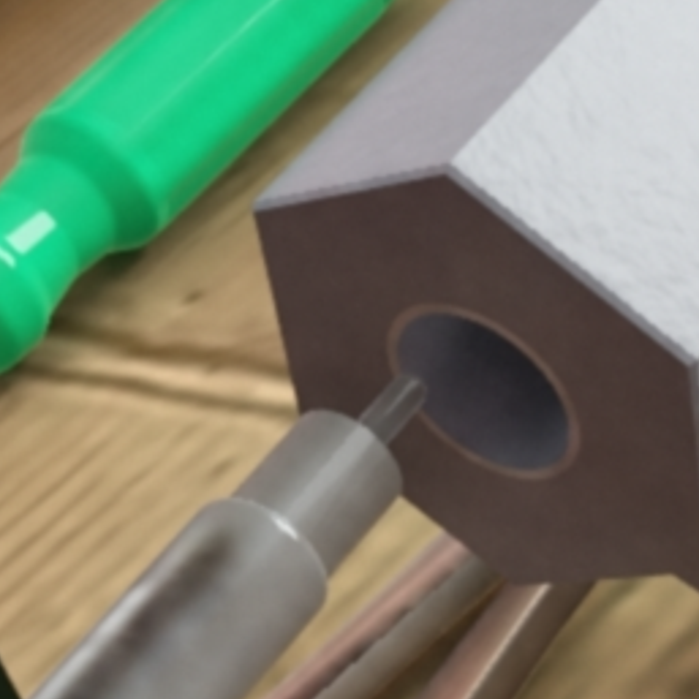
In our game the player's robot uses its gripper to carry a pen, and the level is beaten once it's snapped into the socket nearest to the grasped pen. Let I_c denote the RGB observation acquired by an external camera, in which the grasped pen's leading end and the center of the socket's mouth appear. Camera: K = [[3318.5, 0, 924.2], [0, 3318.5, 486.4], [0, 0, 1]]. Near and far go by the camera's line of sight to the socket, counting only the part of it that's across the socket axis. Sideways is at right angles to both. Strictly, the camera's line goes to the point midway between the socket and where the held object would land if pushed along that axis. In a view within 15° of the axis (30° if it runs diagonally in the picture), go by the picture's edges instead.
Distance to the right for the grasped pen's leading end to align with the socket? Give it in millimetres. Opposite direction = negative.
3.6
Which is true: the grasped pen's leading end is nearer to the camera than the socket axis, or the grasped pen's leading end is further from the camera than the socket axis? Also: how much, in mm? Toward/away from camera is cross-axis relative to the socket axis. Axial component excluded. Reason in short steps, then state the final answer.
Leading end at x=417, y=380, socket at x=482, y=393
Gap along the axis ≈ 4.6 mm
Pushed straight in, it lands at x=457, y=335
Its miss has a component of 27.2 px nearer to the camera
Scale that way ≈ 8.72 px/mm
Offset = 27.2 / 8.72 = 3.1 mm
Answer: 3.1 mm nearer
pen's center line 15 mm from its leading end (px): x=281, y=536
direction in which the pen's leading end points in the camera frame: [0.46, -0.65, 0.61]
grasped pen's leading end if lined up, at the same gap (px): x=444, y=438
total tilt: 0 degrees
